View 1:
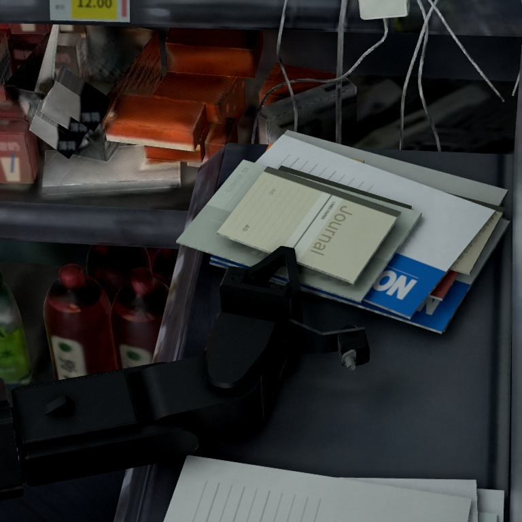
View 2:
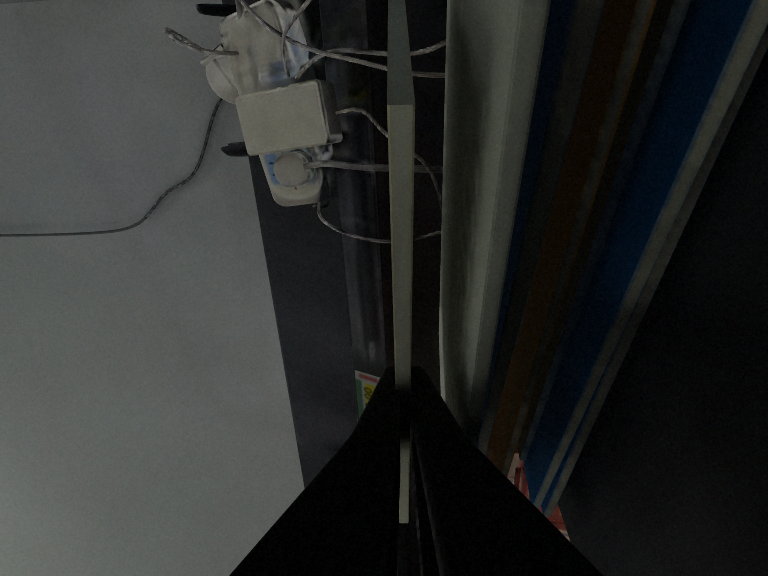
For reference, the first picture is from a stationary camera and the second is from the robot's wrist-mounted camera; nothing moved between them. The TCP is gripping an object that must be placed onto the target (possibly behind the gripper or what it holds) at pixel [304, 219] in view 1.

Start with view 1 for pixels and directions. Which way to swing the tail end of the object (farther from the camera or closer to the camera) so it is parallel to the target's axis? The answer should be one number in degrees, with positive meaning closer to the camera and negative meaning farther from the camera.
-4
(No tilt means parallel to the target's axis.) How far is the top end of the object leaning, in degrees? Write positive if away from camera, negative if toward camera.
-4°
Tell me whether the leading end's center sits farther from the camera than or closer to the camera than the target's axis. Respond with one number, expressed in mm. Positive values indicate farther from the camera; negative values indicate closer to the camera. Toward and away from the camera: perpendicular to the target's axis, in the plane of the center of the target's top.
-24
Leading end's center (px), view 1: (309, 224)
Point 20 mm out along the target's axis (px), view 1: (303, 203)
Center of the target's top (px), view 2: (445, 273)
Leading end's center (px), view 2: (405, 275)
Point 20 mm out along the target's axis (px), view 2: (393, 273)
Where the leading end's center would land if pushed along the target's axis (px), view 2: (448, 275)
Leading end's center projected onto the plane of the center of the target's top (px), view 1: (309, 235)
